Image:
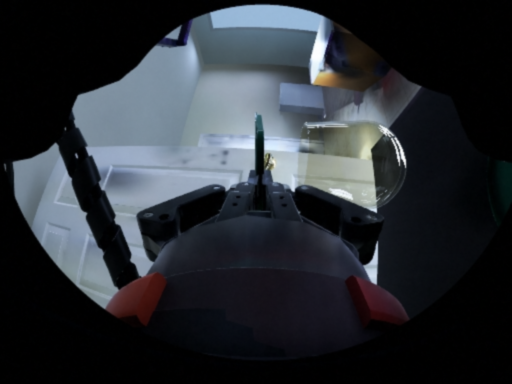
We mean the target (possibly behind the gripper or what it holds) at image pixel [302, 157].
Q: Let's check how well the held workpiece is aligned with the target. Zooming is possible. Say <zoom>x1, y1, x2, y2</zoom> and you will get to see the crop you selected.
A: <zoom>190, 90, 370, 270</zoom>
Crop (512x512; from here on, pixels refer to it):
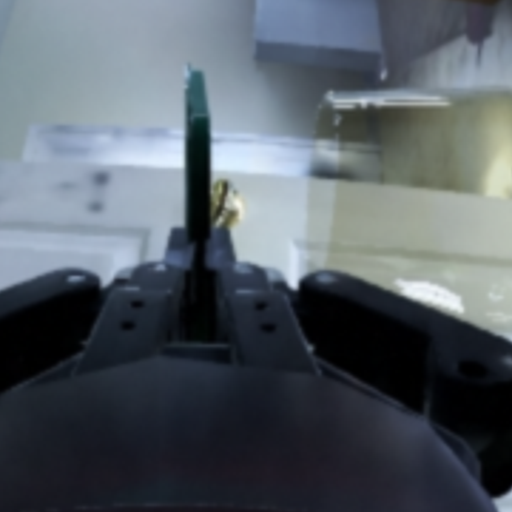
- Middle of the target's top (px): (319, 191)
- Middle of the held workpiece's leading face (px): (204, 212)
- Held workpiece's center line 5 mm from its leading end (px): (190, 212)
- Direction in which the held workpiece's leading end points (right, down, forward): [1.00, -0.01, 0.01]
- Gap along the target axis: 39.1 mm
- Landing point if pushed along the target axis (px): (320, 220)
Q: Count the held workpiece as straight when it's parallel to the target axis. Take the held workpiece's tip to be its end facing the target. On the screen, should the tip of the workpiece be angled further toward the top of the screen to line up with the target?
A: No
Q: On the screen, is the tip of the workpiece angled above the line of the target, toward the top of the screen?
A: Yes
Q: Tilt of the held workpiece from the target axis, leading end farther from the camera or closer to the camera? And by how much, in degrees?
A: 4° farther
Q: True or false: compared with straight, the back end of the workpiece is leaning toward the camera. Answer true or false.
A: true
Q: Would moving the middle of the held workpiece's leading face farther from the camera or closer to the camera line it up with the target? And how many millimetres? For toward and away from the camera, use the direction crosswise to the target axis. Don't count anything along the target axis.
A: Unclear from this view: somewhere between 12.0 mm closer and 17.0 mm farther. A closer look or another angle would help.
